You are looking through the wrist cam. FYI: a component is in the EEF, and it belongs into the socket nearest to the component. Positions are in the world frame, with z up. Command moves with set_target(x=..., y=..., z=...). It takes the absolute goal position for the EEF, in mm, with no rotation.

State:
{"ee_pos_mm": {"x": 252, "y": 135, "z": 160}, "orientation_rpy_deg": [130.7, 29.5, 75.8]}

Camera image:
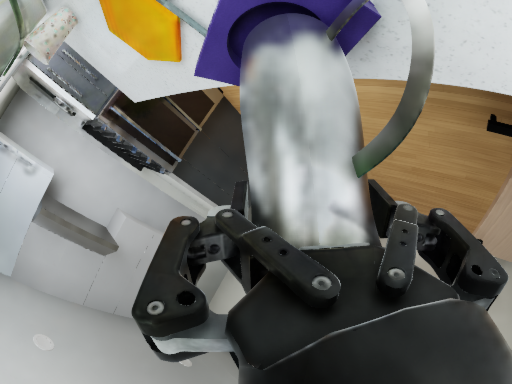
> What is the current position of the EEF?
{"x": 252, "y": 135, "z": 160}

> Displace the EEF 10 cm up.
set_target(x=252, y=135, z=260)
